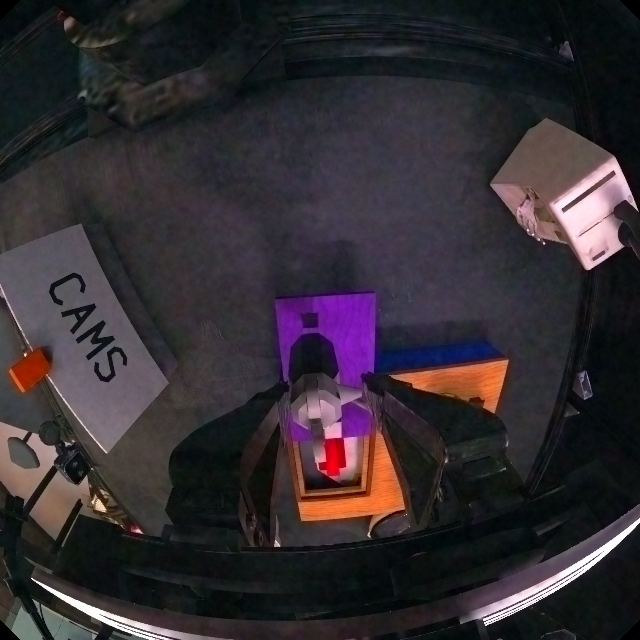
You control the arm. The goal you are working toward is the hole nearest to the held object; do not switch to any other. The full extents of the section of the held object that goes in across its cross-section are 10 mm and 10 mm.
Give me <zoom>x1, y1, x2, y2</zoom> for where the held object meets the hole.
<zoom>260, 290, 360, 390</zoom>
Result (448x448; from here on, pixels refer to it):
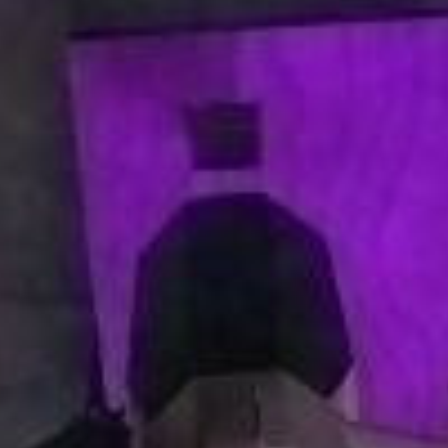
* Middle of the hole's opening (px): (226, 137)
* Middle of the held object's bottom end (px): (230, 213)
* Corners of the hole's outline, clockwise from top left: (187, 105), (260, 101), (263, 167), (192, 172)
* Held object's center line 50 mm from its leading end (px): (241, 377)
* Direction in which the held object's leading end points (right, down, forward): [-0.05, -0.34, 0.94]
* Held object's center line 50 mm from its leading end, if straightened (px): (243, 382)
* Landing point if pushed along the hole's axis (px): (227, 172)
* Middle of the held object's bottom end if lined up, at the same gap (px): (229, 175)

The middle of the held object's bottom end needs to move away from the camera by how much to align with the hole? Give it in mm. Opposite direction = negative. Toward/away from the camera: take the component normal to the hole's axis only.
-6
